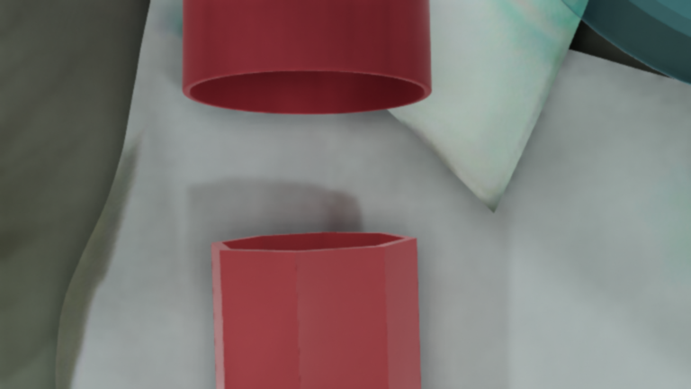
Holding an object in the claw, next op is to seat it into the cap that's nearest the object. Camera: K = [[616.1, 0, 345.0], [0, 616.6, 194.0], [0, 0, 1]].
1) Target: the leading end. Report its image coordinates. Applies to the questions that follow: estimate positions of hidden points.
(312, 240)
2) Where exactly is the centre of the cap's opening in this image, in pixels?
(308, 96)
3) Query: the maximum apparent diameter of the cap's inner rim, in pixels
234 px
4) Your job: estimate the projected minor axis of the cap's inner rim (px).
42 px
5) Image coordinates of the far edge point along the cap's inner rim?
(308, 113)
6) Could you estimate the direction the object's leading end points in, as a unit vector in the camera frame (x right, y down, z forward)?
[-0.03, -1.00, -0.02]
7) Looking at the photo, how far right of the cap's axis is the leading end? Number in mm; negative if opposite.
0
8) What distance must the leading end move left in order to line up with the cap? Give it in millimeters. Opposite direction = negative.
0
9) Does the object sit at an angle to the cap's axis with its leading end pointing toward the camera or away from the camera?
Toward
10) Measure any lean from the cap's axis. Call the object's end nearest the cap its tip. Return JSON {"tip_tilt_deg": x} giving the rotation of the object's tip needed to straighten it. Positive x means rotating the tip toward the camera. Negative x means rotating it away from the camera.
{"tip_tilt_deg": -2}
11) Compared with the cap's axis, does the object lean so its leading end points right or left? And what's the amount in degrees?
Left, 1°
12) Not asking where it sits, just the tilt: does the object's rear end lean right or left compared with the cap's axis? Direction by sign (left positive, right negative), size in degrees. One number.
-1
